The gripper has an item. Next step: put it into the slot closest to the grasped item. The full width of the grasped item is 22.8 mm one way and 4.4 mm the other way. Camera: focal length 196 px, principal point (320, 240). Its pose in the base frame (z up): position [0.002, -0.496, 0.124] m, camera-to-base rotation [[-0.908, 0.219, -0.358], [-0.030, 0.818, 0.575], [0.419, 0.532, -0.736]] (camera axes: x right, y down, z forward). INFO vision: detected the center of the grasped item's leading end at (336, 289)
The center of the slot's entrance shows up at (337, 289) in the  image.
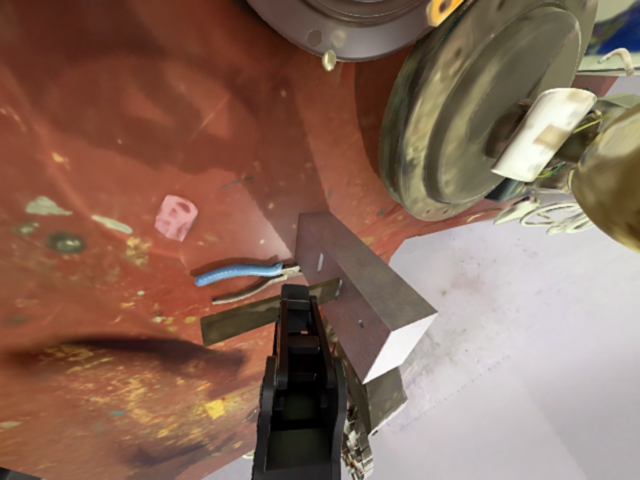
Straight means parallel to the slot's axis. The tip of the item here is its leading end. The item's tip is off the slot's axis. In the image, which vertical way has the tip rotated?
Up
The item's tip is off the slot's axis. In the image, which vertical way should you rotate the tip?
Down
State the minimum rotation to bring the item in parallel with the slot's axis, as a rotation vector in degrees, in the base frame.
[1, 7, 4]
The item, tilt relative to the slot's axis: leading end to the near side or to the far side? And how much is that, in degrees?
far side, 7°
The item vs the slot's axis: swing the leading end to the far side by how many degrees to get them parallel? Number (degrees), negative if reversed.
-7
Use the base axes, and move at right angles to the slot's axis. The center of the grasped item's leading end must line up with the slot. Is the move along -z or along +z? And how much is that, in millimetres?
-z, 1.7 mm
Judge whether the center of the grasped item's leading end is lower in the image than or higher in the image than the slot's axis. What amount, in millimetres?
higher, 0.5 mm
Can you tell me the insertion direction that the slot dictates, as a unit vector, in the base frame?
[-0.99, 0.13, 0.00]
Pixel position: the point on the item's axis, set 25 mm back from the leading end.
(310, 297)
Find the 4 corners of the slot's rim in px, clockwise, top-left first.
(338, 276), (342, 281), (336, 301), (333, 296)
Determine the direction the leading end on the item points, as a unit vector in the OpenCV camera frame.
[0.83, -0.12, 0.55]
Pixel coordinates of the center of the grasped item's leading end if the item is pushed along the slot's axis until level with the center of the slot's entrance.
(339, 288)
